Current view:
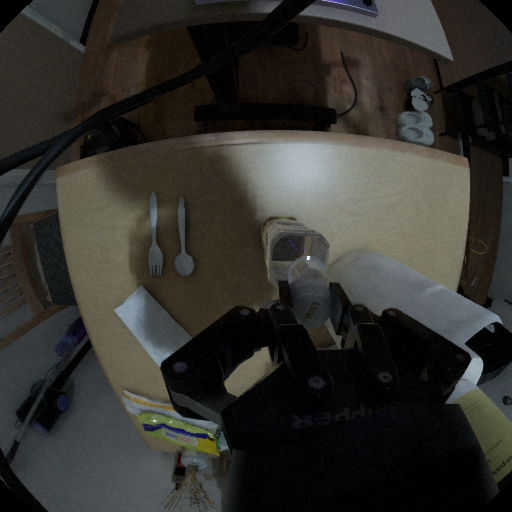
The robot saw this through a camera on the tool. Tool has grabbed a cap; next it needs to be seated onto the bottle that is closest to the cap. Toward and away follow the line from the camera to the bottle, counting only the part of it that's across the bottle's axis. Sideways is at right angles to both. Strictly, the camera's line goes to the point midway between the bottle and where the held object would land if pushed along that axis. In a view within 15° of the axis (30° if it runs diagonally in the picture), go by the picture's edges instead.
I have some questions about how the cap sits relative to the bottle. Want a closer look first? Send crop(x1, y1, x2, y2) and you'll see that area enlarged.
crop(240, 250, 340, 350)
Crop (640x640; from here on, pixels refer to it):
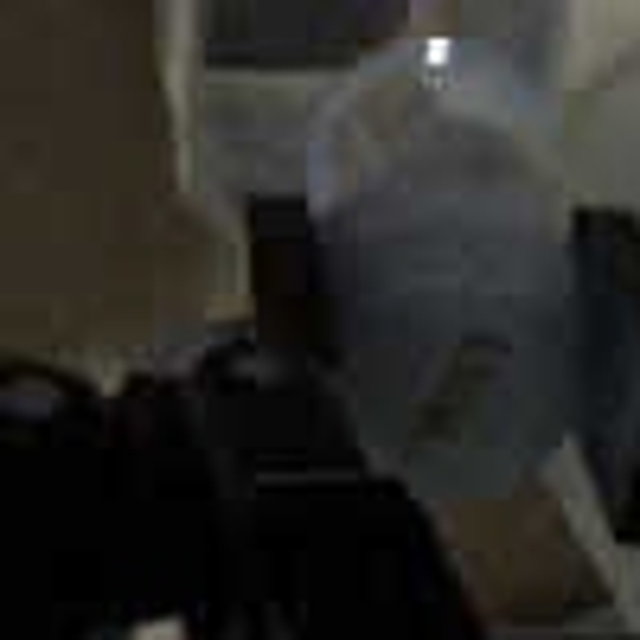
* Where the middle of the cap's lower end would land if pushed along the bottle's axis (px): [419, 263]
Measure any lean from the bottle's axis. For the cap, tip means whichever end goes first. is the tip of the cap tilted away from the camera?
no
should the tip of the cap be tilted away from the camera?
yes
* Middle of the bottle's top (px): [463, 215]
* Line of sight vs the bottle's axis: 26.2°
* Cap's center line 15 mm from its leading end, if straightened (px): [460, 343]
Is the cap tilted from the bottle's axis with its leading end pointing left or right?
Right
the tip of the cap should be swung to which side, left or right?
left
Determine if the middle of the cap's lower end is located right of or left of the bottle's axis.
Left
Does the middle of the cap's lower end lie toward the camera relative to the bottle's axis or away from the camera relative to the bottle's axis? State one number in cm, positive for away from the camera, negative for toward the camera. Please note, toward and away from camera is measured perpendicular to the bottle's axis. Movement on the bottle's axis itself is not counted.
+0.25
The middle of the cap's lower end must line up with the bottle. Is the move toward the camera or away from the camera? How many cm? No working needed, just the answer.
0.25 cm toward
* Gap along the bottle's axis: 0.64 cm
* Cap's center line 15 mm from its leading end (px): [446, 364]
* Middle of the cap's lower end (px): [430, 285]
